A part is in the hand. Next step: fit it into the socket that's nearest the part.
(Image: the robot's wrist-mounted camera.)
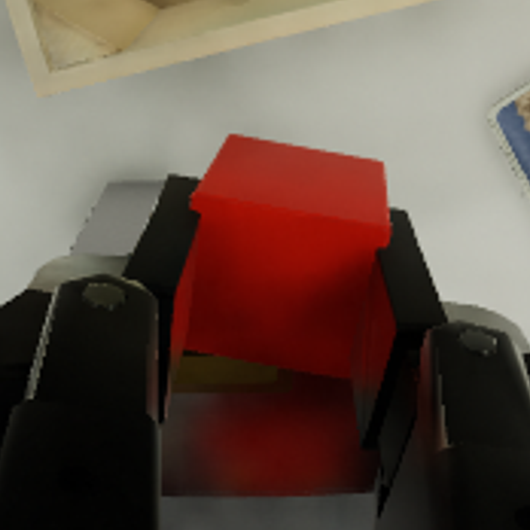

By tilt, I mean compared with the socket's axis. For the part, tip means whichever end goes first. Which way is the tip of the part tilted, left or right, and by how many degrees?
Left, 10 degrees

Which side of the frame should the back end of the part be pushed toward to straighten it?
Left

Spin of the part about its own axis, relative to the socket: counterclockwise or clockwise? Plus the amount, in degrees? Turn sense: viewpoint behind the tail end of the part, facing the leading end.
7 deg clockwise

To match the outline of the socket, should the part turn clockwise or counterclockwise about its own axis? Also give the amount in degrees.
7 deg counterclockwise

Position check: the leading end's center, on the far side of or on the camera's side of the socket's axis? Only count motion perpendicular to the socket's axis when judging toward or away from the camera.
Camera's side

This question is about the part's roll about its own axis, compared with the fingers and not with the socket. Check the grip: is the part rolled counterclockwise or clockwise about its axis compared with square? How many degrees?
6 deg clockwise

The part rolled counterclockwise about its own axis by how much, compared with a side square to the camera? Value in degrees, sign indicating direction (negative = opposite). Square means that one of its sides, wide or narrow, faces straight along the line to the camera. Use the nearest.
-1

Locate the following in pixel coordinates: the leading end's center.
x=273, y=318

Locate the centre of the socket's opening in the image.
x=194, y=332

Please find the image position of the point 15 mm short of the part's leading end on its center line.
x=287, y=246

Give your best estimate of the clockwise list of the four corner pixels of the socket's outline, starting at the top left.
x=129, y=290, x=274, y=289, x=277, y=383, x=99, y=382

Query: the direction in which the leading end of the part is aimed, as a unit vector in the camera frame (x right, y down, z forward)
[-0.15, 0.95, 0.26]

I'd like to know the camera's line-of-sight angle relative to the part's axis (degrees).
57

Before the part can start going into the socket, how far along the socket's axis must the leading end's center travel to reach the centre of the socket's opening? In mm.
5.4 mm

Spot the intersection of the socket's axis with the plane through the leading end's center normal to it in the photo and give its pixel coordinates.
x=192, y=308

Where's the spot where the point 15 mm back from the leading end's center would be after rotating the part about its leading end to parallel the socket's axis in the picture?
x=272, y=245

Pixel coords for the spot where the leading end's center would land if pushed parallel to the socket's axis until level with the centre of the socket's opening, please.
x=274, y=342

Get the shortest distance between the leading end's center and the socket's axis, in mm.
15.3
